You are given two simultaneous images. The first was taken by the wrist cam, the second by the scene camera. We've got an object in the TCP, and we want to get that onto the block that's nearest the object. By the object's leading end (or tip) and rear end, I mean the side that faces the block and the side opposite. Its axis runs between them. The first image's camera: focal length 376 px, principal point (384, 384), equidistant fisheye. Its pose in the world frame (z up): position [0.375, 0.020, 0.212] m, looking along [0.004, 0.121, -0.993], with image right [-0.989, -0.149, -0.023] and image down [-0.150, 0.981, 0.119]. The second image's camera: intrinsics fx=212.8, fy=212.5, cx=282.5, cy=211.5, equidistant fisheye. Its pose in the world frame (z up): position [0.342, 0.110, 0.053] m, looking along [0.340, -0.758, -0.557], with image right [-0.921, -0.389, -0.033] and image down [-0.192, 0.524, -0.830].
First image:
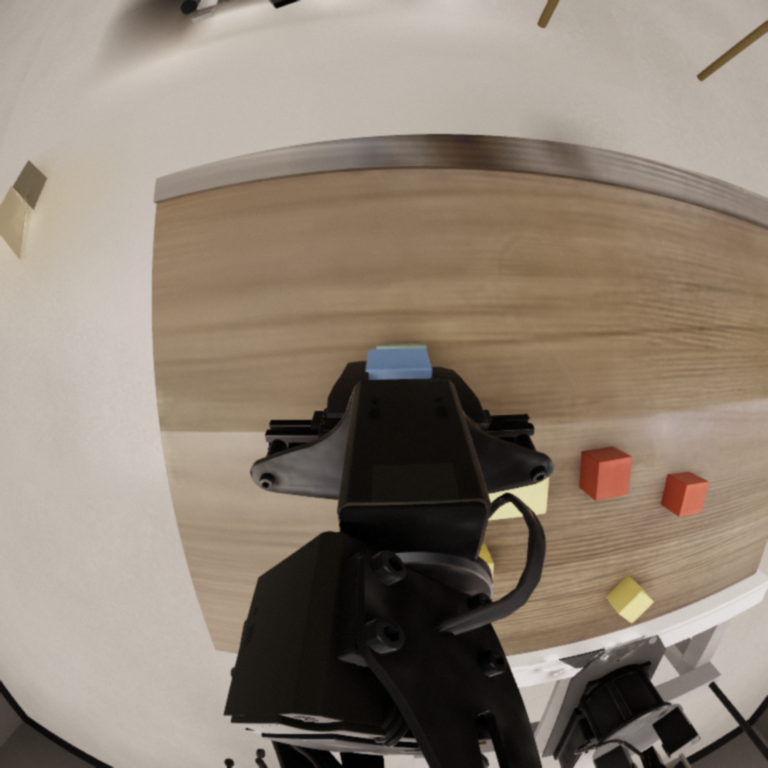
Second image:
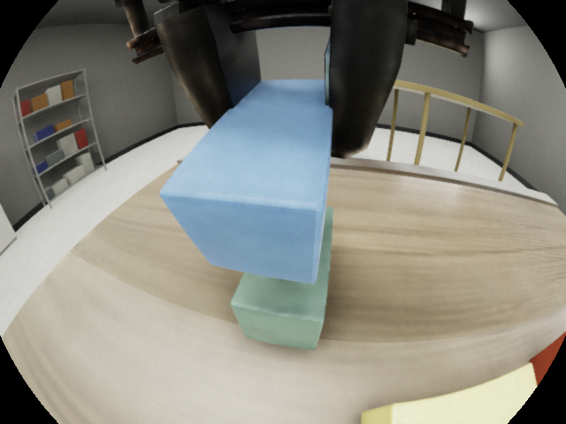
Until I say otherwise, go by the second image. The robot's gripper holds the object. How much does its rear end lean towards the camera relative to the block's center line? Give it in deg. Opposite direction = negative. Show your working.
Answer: If it were straight, the object would be seen about 62° from end-on
It's seen about 46° from end-on
Its rear end leans 62 - 46 = 16° nearer to the camera, so its leading end points further from the camera
Answer: 16
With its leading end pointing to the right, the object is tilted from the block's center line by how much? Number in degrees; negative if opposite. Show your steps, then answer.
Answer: Leading end at (284, 189)
20 mm back along its center line: (278, 136)
If it were straight, that would be at (282, 129)
The difference has a component of 3.8 px to the left
At about 3.59 px/mm, that's 3.8 / 3.59 = 1.1 mm
Its rear end leans asin(1.1 / 20) = 3° that way, so its leading end points to the right
Answer: 3
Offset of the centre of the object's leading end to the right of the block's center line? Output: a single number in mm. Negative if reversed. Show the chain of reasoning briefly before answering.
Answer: Leading end at (284, 189), block at (293, 244)
Gap along the axis ≈ 23.8 mm
Pushed straight on, it lands at (286, 243)
Its miss has a component of 7.7 px to the left
Scale that way ≈ 2.55 px/mm
Offset = 7.7 / 2.55 = 3.0 mm
Answer: -3.0
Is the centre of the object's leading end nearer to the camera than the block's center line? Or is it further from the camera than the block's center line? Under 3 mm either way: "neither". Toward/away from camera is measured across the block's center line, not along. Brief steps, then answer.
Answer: Leading end at (284, 189), block at (293, 244)
Gap along the axis ≈ 23.8 mm
Pushed straight on, it lands at (286, 243)
Its miss has a component of 1.5 px further from the camera
Scale that way ≈ 1.72 px/mm
Offset = 1.5 / 1.72 = 0.9 mm
Answer: neither
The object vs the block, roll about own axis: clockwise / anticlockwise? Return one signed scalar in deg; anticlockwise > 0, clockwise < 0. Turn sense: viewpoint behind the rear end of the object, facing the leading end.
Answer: -1
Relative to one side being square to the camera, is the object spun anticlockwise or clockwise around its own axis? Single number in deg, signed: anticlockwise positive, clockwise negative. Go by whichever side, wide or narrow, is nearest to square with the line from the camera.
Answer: -17
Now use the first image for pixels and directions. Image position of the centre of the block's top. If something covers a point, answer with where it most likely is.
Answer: (402, 398)
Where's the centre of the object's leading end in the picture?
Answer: (397, 404)
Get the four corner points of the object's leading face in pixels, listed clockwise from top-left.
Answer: (367, 348), (426, 347), (423, 453), (372, 454)
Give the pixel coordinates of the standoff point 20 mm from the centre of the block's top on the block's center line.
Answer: (403, 404)
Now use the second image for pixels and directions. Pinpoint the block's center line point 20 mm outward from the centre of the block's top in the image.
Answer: (293, 200)
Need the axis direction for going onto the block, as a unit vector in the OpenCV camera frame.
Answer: [0.03, 0.83, 0.56]
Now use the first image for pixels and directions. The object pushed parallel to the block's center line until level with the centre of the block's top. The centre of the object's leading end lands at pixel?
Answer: (397, 397)
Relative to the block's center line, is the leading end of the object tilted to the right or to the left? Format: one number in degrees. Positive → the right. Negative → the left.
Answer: -1
